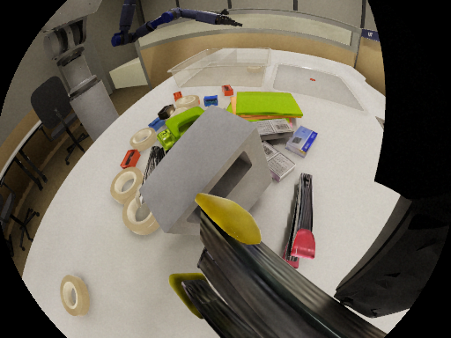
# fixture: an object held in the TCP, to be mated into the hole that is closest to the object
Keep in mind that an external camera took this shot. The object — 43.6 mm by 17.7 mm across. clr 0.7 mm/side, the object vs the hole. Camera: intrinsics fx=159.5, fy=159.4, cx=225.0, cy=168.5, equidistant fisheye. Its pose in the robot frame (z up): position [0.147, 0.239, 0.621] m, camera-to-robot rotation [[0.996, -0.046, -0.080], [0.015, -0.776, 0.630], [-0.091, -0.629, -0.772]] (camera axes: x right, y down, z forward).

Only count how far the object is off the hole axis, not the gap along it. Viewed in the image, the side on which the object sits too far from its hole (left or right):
Left
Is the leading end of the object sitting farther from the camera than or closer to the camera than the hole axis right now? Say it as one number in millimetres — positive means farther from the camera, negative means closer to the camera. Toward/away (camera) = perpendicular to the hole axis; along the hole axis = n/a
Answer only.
-10
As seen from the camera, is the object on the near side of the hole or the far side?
near
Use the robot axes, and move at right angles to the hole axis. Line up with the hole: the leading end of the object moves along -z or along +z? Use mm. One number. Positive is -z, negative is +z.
7
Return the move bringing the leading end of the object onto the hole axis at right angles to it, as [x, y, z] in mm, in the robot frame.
[18.6, 17.8, -6.6]
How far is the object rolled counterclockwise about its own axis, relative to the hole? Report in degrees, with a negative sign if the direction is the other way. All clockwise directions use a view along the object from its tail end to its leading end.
15
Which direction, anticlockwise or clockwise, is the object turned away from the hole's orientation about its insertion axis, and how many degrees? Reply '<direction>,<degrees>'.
anticlockwise,15
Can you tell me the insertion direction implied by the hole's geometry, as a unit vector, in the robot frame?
[-0.69, 0.72, 0.00]
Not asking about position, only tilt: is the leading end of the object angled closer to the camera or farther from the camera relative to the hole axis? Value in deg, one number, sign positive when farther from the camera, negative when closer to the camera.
27
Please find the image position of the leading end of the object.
(198, 244)
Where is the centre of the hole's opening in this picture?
(221, 191)
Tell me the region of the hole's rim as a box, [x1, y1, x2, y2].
[183, 149, 252, 224]
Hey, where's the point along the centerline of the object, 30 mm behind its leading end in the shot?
(245, 298)
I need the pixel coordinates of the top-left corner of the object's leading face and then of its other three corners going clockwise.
(196, 190), (234, 200), (199, 279), (164, 280)
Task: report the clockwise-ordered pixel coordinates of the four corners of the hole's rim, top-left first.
(244, 149), (252, 165), (202, 224), (183, 221)
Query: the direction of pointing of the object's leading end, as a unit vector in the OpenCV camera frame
[-0.55, -0.20, 0.81]
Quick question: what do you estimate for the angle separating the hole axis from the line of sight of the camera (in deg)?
63°
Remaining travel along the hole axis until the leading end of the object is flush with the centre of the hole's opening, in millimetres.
16 mm
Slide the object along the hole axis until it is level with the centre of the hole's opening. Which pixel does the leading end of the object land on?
(177, 218)
